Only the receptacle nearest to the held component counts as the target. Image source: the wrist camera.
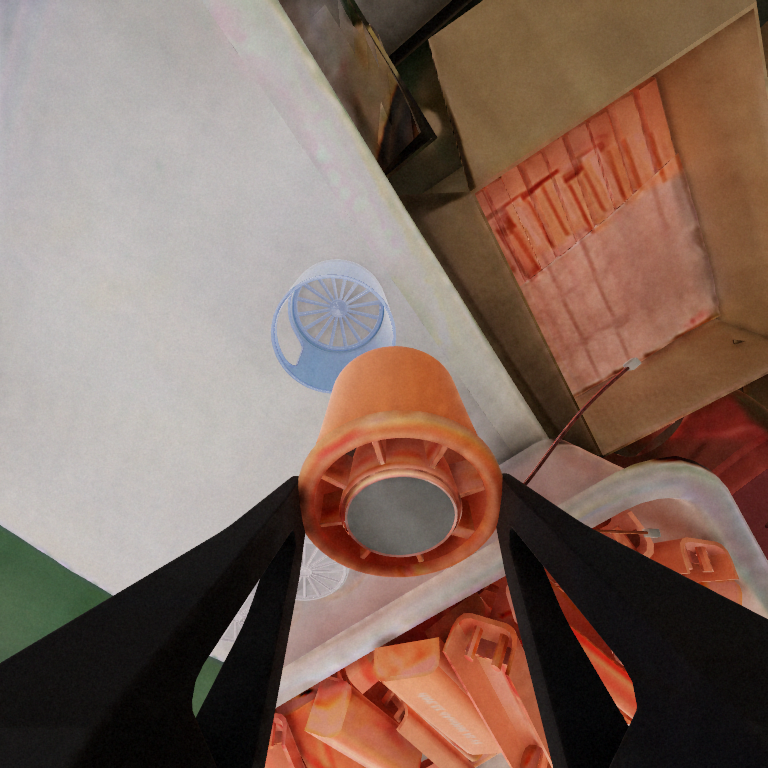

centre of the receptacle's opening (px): (334, 338)
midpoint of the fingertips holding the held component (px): (399, 492)
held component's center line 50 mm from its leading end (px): (399, 494)
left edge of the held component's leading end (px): (331, 404)
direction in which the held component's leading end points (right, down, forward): [-0.01, -0.47, 0.88]
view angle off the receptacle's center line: 19°
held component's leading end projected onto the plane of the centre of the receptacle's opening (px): (387, 369)
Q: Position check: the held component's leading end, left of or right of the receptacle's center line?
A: right
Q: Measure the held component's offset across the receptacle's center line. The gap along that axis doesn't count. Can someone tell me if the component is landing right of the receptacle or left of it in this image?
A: It's landing right of it.
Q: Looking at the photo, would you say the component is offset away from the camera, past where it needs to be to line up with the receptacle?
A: Yes
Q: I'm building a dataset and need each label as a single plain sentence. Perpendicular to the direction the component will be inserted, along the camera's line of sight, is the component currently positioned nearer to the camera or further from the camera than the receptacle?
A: It is positioned further from the camera.
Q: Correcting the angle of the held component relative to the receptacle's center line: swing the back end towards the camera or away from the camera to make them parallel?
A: towards
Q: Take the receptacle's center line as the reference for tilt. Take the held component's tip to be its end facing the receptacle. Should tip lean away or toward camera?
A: away
